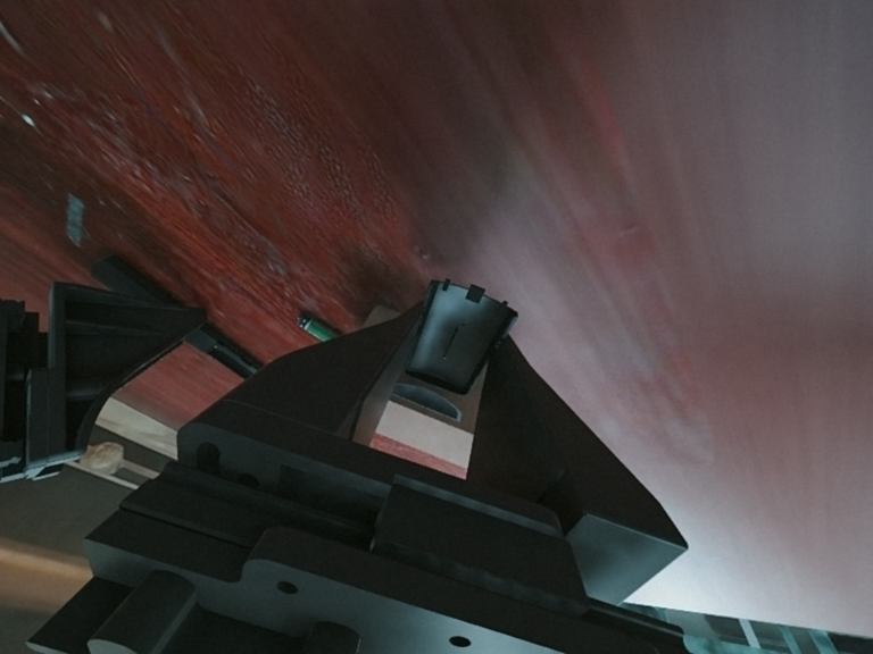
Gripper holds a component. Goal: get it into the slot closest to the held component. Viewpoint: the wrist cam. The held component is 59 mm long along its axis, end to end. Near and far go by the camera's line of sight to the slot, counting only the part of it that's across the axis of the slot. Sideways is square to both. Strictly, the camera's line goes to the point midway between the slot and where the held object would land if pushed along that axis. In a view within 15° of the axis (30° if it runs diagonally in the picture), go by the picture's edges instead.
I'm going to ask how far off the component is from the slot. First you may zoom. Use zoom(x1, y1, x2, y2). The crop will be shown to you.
zoom(340, 250, 550, 460)
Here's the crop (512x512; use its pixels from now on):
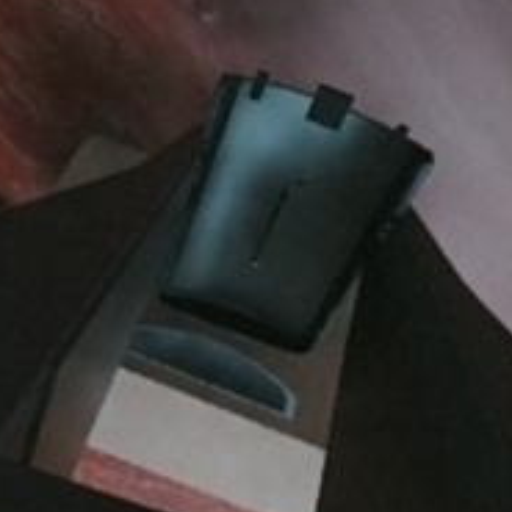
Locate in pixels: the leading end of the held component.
(231, 321)
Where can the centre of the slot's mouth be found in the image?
(209, 361)
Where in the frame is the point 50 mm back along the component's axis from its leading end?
(315, 141)
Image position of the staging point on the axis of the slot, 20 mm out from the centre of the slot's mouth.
(237, 312)
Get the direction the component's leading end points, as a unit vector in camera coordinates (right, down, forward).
[-0.28, 0.73, 0.63]
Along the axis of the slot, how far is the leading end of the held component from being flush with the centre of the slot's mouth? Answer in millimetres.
14.1 mm
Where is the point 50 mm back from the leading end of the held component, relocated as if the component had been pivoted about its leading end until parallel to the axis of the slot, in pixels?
(328, 155)
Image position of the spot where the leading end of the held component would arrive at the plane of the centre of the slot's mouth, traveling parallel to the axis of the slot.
(212, 355)
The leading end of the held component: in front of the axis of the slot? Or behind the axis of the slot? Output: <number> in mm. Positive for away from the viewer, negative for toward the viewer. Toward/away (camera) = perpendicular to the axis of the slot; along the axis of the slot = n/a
1.9
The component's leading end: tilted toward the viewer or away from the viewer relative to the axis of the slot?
Toward
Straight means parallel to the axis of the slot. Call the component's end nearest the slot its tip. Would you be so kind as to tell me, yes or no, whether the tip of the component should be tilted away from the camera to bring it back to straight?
Yes
